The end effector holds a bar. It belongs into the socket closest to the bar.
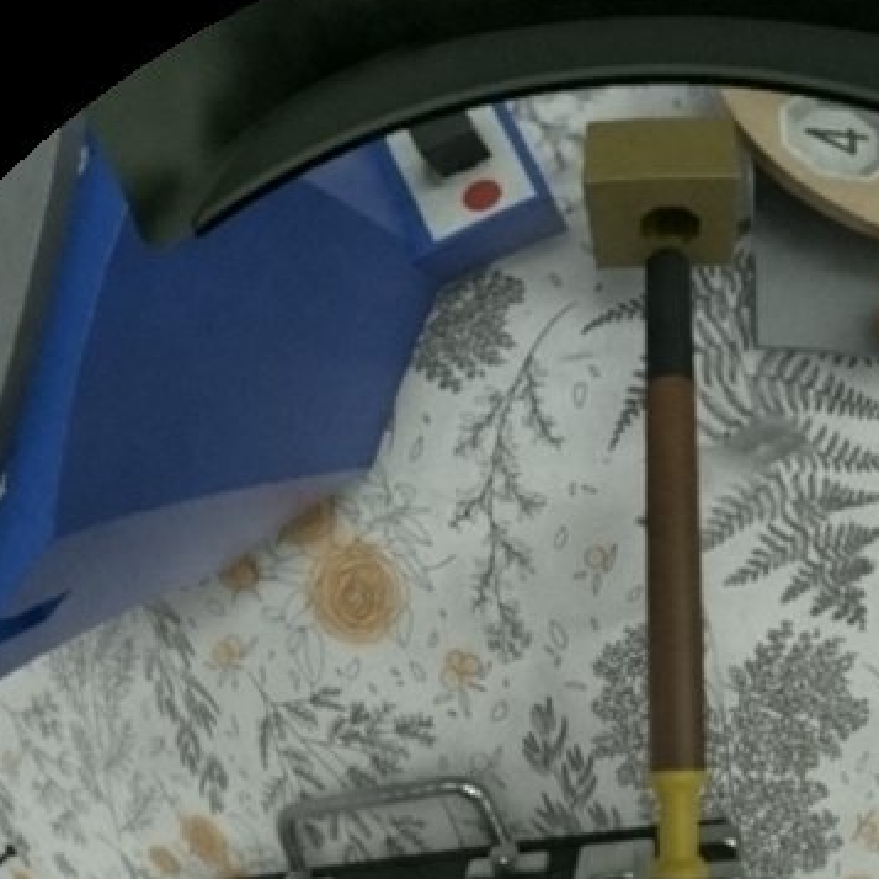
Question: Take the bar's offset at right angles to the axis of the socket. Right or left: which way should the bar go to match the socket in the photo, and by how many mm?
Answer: Right, 1 mm
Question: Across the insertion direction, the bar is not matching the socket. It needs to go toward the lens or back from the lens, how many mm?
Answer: Toward the lens, 11 mm.
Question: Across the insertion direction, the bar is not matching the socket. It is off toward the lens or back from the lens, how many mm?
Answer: Back from the lens, 11 mm.
